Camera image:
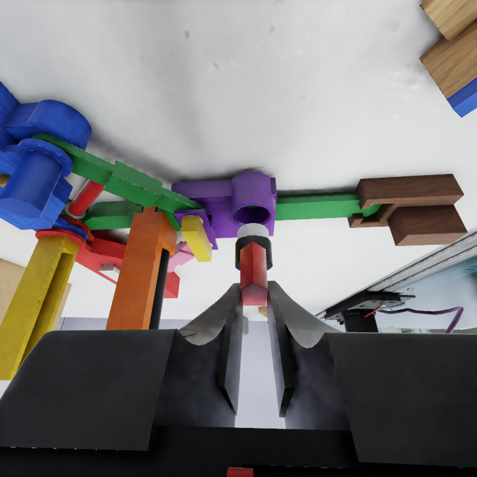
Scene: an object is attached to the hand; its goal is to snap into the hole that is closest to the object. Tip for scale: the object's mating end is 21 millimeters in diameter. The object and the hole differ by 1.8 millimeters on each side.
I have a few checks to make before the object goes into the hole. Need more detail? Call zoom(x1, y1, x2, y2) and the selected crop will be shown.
zoom(180, 170, 330, 320)
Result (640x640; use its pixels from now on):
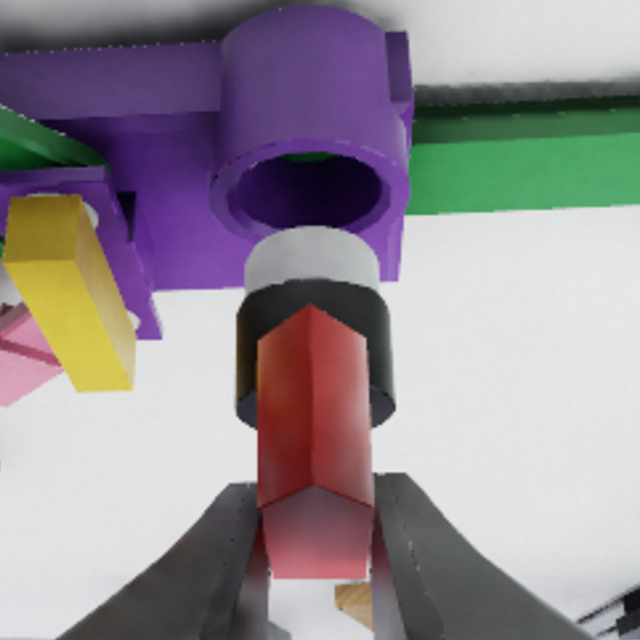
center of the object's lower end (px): [311, 256]
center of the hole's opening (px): [308, 200]
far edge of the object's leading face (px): [312, 286]
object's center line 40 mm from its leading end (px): [317, 501]
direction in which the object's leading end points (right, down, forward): [0.01, -0.88, 0.47]
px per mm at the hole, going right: 5.9
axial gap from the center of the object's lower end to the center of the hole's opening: 13.0 mm
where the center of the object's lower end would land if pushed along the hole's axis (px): [309, 188]

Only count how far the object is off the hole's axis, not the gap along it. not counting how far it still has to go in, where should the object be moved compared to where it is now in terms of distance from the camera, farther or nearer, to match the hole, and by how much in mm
farther, 3.7 mm

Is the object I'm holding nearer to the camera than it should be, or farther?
It's nearer than it should be.

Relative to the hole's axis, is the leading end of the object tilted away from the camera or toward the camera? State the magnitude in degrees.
0°

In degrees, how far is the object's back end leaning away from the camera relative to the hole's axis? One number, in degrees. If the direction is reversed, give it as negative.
0
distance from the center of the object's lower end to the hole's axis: 3.7 mm
